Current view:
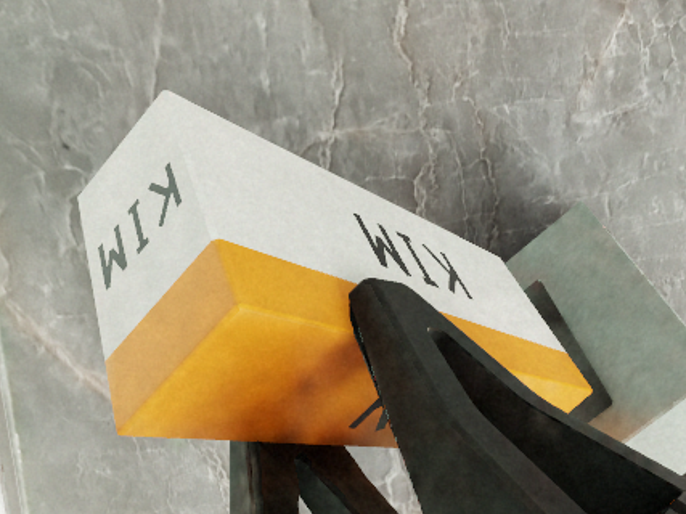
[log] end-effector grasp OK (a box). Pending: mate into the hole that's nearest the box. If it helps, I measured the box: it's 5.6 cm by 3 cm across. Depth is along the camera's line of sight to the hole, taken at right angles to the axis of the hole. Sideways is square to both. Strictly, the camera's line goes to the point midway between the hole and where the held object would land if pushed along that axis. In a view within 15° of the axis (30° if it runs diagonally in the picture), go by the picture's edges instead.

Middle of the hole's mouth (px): [531, 365]
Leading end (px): [509, 349]
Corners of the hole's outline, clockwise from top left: [467, 336], [539, 278], [614, 403], [522, 473]
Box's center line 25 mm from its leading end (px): [464, 336]
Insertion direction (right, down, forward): [0.59, 0.56, 0.59]
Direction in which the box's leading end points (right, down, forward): [0.54, 0.29, 0.79]
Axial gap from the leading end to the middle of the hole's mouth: 12.3 mm
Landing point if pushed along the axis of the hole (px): [530, 366]
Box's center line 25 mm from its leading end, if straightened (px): [460, 311]
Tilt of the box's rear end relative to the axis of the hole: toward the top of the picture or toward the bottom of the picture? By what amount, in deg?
Down, 11 degrees
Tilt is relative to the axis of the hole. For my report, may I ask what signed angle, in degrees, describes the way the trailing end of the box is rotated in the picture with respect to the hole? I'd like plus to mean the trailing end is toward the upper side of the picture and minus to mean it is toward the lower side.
-11°
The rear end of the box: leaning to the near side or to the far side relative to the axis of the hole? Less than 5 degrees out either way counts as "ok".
Near side
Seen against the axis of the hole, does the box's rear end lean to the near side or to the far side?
Near side
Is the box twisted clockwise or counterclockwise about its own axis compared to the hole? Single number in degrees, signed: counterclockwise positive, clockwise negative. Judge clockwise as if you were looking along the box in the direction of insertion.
0
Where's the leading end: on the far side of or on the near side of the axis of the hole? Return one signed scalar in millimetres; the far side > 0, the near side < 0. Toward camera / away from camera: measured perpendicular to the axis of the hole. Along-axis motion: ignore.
0.1
